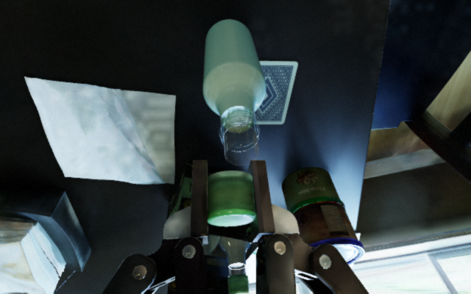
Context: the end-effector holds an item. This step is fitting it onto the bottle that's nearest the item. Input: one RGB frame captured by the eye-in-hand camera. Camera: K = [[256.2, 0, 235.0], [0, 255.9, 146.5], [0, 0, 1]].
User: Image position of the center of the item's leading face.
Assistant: (229, 180)

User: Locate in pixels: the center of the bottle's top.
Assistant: (241, 153)

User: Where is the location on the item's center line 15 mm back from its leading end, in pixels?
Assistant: (230, 209)

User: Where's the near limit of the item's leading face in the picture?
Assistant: (227, 170)

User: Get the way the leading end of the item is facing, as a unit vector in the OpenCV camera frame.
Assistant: [-0.06, -0.86, 0.50]

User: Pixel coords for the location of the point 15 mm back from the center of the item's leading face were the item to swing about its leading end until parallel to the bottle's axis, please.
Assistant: (230, 205)

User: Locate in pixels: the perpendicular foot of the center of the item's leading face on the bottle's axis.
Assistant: (244, 179)

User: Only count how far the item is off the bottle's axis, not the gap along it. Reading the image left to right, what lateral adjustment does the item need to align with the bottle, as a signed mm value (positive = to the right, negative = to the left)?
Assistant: +8.1 mm

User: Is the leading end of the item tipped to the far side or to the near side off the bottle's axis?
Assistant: near side
